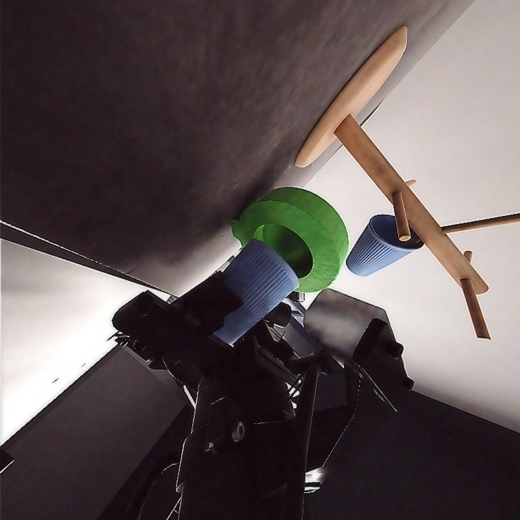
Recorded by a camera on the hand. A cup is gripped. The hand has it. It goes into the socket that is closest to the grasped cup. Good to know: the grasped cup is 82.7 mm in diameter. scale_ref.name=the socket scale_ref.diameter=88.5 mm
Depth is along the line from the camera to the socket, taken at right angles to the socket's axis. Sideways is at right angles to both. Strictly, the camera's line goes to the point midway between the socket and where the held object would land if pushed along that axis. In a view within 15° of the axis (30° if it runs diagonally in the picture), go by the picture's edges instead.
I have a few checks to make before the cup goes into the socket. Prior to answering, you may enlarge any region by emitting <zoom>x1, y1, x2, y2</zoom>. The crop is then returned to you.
<zoom>180, 150, 320, 290</zoom>
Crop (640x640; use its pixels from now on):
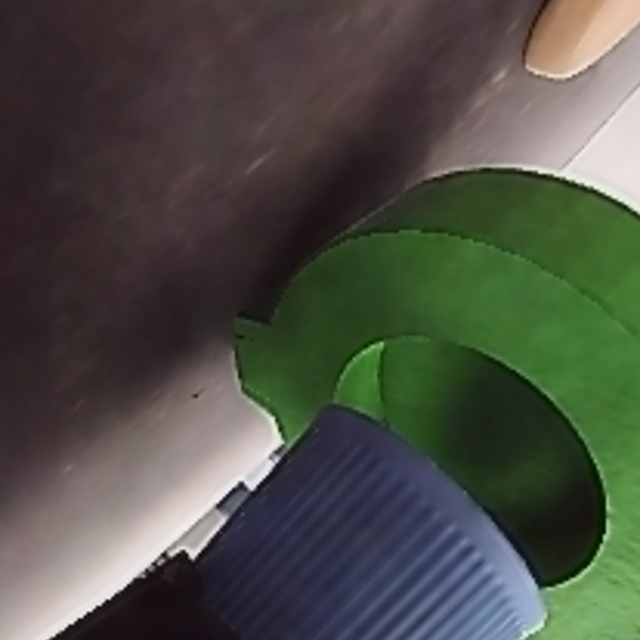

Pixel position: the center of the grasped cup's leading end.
(425, 518)

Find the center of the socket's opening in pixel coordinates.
(455, 475)

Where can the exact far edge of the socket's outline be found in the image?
(402, 539)

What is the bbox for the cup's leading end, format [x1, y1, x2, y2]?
[319, 401, 547, 626]

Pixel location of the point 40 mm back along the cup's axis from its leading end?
(321, 624)

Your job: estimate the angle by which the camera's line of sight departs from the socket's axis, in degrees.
51°

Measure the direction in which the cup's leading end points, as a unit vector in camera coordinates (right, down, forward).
[0.70, -0.68, 0.21]

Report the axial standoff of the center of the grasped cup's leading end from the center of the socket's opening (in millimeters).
18.8 mm

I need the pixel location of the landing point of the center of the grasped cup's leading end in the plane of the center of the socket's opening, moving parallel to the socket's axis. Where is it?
(460, 477)

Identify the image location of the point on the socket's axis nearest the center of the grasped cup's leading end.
(421, 516)

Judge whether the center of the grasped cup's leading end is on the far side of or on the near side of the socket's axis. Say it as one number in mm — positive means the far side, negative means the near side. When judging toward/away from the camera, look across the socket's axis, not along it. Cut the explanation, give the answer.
-0.8

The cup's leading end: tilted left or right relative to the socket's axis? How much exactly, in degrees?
Right, 4°

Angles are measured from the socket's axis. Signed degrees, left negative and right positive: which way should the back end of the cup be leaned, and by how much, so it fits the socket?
+4°

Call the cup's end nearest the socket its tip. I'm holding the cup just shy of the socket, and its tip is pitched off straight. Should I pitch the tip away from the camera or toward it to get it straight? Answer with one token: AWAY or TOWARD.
AWAY

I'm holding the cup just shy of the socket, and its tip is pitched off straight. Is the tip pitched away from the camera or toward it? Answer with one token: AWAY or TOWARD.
TOWARD
